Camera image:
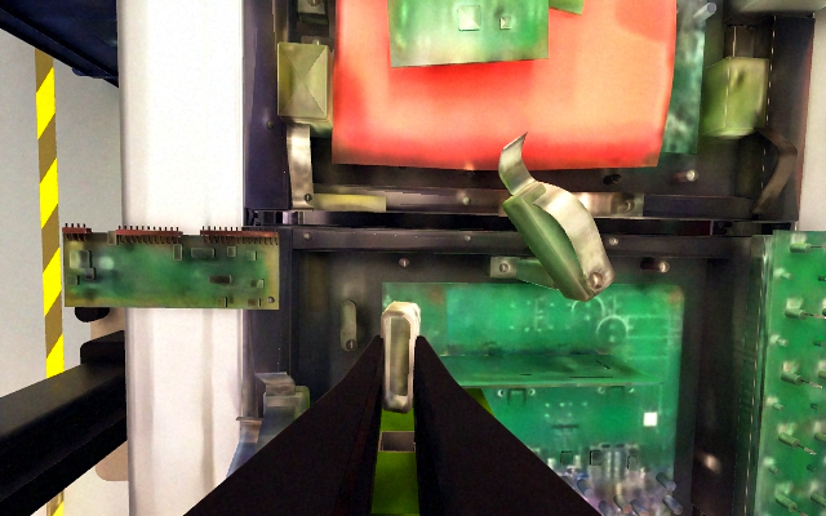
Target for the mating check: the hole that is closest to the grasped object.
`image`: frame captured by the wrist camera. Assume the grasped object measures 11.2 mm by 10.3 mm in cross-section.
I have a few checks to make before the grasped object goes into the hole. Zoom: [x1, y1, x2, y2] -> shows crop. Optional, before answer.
[250, 230, 530, 510]
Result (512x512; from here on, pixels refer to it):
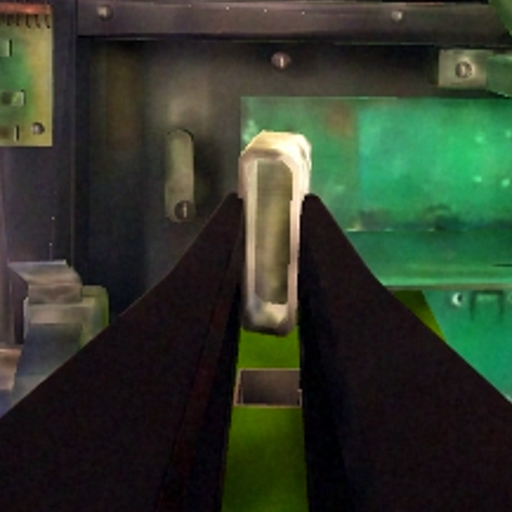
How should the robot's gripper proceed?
Tilt the grasped object's rear end 9 deg further from the camera, pivoting on its leading end. Roll it 11 deg anticlockwise, as seen from its rear end. Shift the grasped object 4.2 mm further from the camera. Then slide it straight in.
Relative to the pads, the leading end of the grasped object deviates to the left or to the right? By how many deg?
0 deg
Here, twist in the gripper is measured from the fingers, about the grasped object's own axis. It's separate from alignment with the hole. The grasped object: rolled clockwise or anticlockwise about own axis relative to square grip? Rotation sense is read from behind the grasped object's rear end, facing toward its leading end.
Clockwise
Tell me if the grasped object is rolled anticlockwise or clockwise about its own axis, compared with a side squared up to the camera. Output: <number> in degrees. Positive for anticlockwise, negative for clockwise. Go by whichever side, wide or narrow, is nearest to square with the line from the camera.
-12
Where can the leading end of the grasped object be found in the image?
[271, 317]
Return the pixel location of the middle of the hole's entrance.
[270, 386]
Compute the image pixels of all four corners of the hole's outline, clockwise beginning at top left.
[241, 369], [301, 370], [302, 405], [236, 404]
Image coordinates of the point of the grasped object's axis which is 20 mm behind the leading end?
[274, 220]
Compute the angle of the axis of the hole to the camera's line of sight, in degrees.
58 deg
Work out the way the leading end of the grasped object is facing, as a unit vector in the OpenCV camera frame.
[-0.04, 0.98, 0.20]
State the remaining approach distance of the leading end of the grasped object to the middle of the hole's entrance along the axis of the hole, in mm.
16.3 mm
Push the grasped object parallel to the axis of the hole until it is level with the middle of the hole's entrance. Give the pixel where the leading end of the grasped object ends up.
[269, 399]
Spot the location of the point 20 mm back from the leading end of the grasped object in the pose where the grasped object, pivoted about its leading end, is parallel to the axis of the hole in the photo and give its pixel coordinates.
[273, 214]
